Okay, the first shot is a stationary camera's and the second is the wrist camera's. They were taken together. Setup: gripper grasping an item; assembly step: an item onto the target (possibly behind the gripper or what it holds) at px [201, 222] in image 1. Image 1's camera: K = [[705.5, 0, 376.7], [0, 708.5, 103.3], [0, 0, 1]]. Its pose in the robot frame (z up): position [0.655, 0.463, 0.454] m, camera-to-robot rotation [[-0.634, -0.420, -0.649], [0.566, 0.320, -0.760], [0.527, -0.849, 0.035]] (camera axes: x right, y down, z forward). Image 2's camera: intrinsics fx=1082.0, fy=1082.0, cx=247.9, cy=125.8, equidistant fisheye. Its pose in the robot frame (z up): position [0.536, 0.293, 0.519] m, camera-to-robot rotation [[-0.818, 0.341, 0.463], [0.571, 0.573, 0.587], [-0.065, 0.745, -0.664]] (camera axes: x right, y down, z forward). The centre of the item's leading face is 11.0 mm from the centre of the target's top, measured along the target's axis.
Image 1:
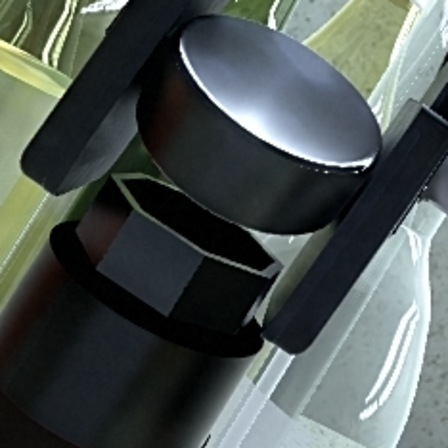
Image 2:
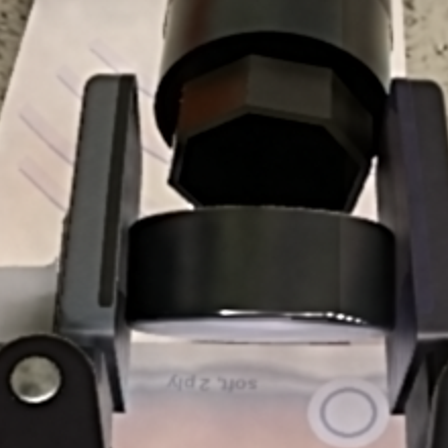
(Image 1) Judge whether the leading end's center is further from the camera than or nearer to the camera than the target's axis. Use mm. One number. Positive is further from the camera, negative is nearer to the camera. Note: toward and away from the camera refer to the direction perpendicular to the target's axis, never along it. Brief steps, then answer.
Image 1: leading end at (243, 151), target at (201, 222)
Image 2: leading end at (261, 231), target at (268, 175)
Let g be the gap along the axis, d the offset away from image 1's camera, and s the offset to the right in image 1
s ≈ -0.2 mm
In image 1 it looks 11.4 mm out along the axis: 0.97 g + 0.23 d = 11.4
In image 2 it looks 6.8 mm out along the axis: 0.78 g - 0.63 d - 0.03 s = 6.8
Solving: g = 11.1 mm, d = 2.9 mm
Final answer: +2.9
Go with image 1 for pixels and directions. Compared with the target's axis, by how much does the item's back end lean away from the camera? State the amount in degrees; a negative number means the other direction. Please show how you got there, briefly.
If it were straight, the item would be seen about 83° from end-on
It's seen about 57° from end-on
Its back end leans 83 - 57 = 26° nearer to the camera, so its leading end points further from the camera
Final answer: -26
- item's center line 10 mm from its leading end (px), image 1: (277, 99)
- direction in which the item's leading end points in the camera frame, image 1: [-0.55, 0.74, 0.40]
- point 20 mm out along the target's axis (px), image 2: (259, 306)
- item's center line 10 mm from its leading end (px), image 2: (259, 313)
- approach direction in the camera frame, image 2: [0.07, -0.75, 0.66]
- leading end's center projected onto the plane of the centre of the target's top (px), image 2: (266, 161)
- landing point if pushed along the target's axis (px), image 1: (202, 217)
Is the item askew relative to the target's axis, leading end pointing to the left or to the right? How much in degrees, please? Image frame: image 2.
left, 3 degrees
